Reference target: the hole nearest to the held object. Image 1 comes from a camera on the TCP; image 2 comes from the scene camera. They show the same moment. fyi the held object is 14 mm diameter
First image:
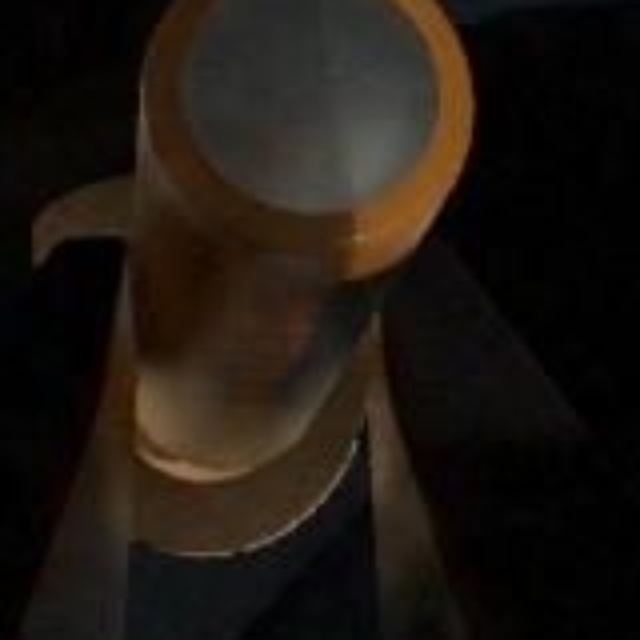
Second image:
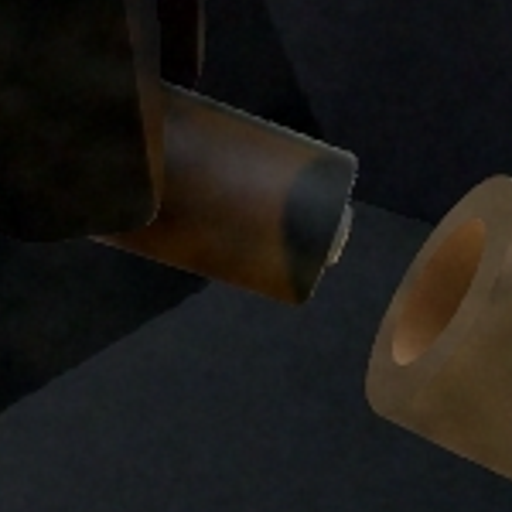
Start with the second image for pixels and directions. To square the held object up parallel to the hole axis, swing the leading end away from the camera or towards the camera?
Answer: away
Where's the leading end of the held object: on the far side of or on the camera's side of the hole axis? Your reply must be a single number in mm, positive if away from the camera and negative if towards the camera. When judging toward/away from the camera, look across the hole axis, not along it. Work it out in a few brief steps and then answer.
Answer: Leading end at (344, 237), hole at (437, 290)
Gap along the axis ≈ 9.7 mm
Pushed straight in, it lands at (436, 290)
Its miss has a component of 1.0 px away from the camera
Scale that way ≈ 3.32 px/mm
Offset = 1.0 / 3.32 = 0.3 mm
=> 0.3
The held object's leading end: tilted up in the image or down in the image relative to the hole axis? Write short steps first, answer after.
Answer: Leading end at (344, 237)
10 mm back along its center line: (230, 196)
If it were straight, that would be at (238, 177)
The difference has a component of 20.8 px down in the image
At about 11.97 px/mm, that's 20.8 / 11.97 = 1.7 mm
Its rear end leans asin(1.7 / 10) = 10° that way, so its leading end points up in the image
=> up
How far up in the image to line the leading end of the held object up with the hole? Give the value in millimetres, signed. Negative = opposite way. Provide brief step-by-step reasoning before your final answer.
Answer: Leading end at (344, 237), hole at (437, 290)
Gap along the axis ≈ 9.7 mm
Pushed straight in, it lands at (436, 290)
Its miss has a component of 0.7 px down in the image
Scale that way ≈ 10.91 px/mm
Offset = 0.7 / 10.91 = 0.1 mm
=> 0.1
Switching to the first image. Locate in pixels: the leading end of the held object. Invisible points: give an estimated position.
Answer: (223, 364)
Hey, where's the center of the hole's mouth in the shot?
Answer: (208, 369)
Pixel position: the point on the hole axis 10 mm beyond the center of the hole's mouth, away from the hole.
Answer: (221, 367)
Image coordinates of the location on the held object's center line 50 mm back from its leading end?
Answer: (310, 86)
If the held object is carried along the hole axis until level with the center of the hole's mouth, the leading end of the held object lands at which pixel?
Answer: (211, 365)
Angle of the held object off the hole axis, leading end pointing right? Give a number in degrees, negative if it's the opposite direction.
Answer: 2
